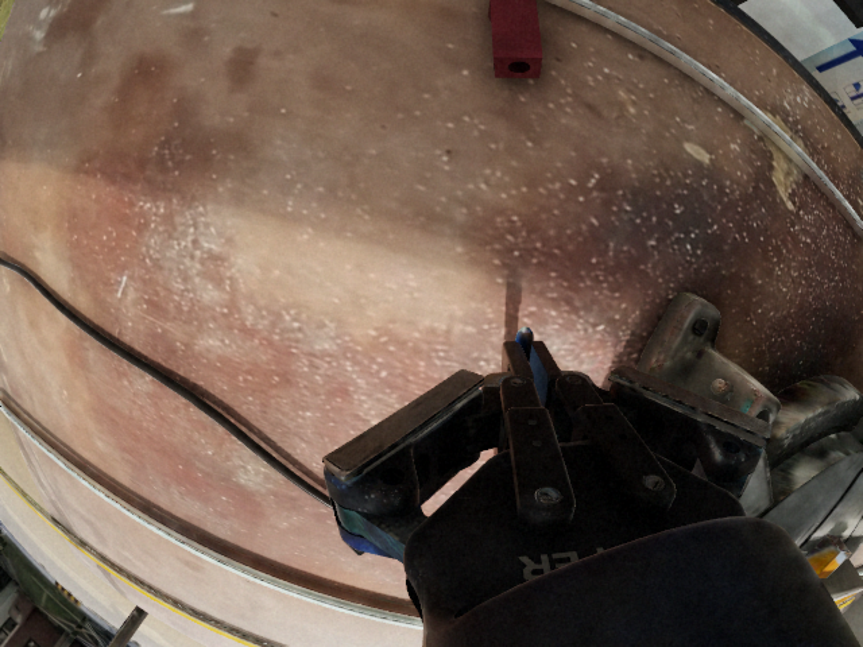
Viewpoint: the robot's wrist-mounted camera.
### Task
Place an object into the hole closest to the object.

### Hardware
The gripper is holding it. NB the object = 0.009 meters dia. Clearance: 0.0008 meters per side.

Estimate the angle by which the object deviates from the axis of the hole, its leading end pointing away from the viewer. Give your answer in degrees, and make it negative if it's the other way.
-28
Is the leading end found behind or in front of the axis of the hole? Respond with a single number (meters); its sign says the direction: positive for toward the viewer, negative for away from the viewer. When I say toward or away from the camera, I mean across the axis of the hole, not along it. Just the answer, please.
0.0001
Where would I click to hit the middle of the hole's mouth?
[519, 67]
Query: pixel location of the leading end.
[525, 329]
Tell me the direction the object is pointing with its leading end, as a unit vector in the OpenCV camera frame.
[-0.03, -0.83, -0.56]
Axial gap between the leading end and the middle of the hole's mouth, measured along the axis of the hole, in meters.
0.1249 m
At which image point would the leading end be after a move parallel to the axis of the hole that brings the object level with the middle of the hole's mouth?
[523, 67]
